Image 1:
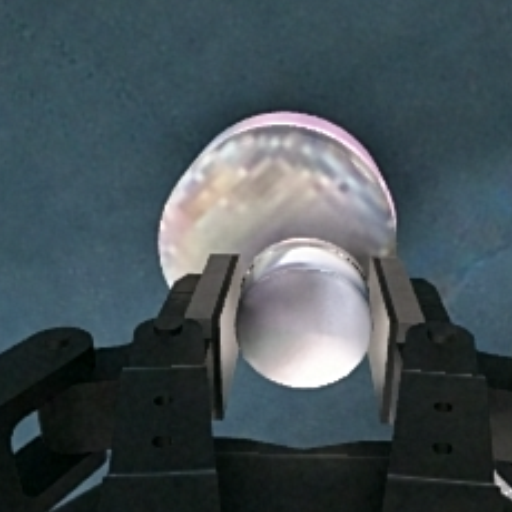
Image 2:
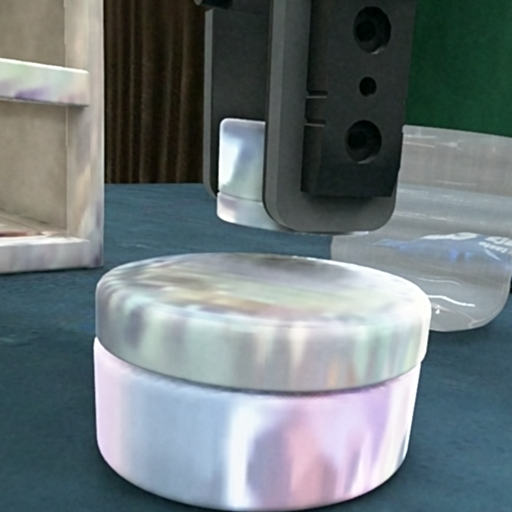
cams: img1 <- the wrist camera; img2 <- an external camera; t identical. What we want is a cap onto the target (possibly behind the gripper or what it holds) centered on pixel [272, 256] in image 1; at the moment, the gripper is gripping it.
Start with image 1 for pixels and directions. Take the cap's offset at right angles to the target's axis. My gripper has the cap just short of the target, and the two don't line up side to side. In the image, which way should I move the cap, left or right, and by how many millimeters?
Left, 8.7 mm
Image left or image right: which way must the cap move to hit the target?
Image left
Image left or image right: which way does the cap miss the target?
Image right
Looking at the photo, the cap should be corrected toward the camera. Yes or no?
Yes
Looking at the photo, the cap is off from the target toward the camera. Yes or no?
No
